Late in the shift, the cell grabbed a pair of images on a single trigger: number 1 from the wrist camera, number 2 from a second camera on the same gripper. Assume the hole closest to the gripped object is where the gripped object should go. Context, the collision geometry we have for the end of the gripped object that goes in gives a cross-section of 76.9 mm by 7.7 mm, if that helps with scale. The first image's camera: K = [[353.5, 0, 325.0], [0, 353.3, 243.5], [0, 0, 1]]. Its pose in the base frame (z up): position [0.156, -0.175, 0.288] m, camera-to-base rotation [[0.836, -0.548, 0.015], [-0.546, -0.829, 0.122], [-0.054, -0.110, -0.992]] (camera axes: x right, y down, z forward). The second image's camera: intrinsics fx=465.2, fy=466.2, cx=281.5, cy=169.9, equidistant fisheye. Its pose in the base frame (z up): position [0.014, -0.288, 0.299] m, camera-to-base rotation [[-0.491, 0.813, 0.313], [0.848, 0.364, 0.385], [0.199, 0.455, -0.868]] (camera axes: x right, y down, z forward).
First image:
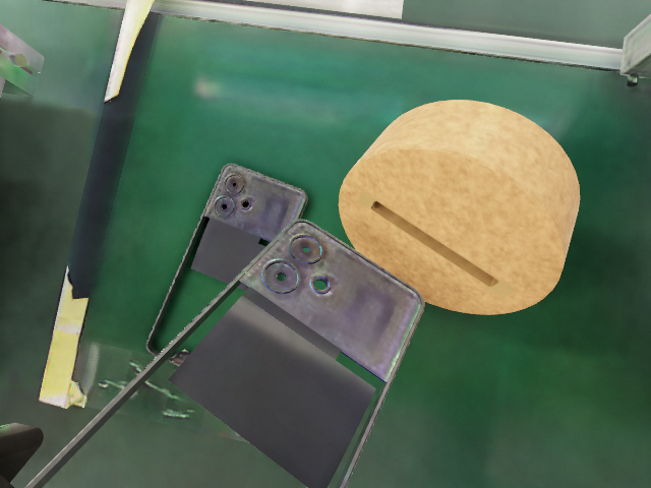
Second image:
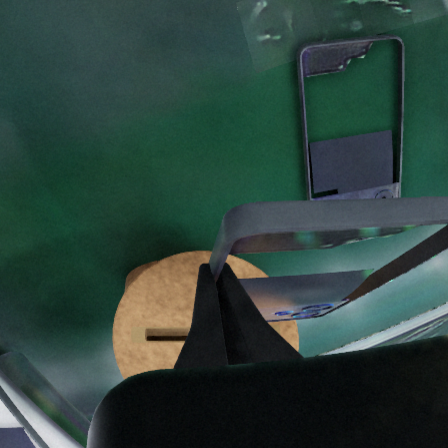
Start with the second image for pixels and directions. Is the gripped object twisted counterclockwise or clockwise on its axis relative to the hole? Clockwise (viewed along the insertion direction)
counterclockwise
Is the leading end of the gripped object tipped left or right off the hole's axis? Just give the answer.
left
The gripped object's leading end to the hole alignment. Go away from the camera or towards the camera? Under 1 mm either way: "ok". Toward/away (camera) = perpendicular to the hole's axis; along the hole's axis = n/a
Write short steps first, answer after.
The second image: leading end at (258, 317), hole at (206, 334)
The first image: leading end at (360, 257), hole at (432, 243)
Let g be the gap along the axis, d the offset away from the second image's camera, and s the offset to the right in the second image
s ≈ 25.5 mm
In the second image it looks 16.6 mm out along the axis: 0.28 g + 0.95 d - 0.14 s = 16.6
In the first image it looks 22.3 mm out along the axis: 0.77 g + 0.53 d - 0.36 s = 22.3
Solving: g = 33.0 mm, d = 11.5 mm
=> towards
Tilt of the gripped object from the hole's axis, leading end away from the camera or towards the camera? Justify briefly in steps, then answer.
Leading end at (258, 317)
50 mm back along its center line: (277, 299)
If it were straight, that would be at (276, 284)
The difference has a component of 13.0 px towards the camera
At about 1.89 px/mm, that's 13.0 / 1.89 = 6.9 mm
Its back end leans asin(6.9 / 50) = 8° that way, so its leading end points away from the camera
=> away
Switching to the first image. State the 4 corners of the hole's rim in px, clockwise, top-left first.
(375, 200), (500, 281), (490, 287), (370, 208)
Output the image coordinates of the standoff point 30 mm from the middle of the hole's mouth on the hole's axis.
(409, 284)
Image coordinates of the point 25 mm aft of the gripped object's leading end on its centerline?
(336, 291)
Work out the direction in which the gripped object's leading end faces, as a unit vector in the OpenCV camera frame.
[0.49, -0.60, 0.63]
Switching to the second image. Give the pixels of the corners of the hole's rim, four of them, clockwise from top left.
(145, 328), (266, 326), (267, 338), (145, 341)
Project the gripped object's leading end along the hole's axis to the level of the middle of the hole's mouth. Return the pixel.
(250, 333)
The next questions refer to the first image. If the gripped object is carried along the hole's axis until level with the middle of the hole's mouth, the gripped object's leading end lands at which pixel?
(389, 215)
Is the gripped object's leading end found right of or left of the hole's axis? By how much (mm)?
27.9 mm left
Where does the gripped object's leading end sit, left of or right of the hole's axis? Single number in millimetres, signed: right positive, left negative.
-27.9
